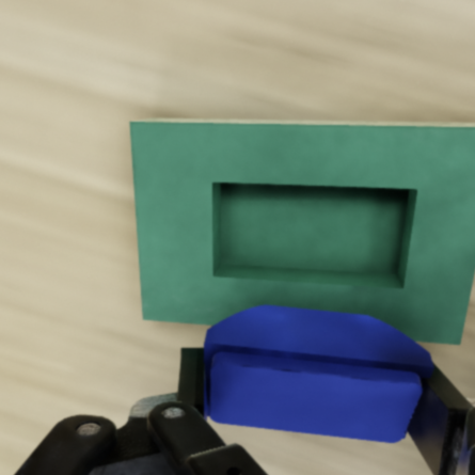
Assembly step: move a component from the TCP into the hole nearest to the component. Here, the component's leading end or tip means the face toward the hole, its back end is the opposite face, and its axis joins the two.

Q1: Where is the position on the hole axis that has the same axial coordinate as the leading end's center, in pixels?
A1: (307, 248)
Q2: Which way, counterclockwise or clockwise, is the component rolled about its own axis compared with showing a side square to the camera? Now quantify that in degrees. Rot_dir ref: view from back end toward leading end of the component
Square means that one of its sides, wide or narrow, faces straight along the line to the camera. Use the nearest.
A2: Clockwise, 9°
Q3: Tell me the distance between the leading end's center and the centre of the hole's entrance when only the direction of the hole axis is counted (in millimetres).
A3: 14.9 mm
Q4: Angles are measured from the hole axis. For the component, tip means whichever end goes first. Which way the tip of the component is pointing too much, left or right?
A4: It points too much to the left.
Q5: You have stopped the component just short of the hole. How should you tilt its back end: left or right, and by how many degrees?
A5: Left, 4°
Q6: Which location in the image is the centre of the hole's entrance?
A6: (308, 235)
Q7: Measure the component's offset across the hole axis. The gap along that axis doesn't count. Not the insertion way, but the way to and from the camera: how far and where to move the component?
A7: 33.5 mm closer to the camera
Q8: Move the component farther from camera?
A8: No
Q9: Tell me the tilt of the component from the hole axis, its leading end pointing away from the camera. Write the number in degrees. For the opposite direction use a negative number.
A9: -16
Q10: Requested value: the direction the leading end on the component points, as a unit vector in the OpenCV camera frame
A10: [0.10, -0.62, 0.78]
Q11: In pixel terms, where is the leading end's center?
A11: (308, 347)
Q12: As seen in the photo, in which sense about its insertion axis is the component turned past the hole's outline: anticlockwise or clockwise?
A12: clockwise
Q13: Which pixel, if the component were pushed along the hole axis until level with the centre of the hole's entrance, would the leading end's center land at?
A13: (309, 328)
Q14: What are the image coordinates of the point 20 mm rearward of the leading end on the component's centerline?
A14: (309, 394)
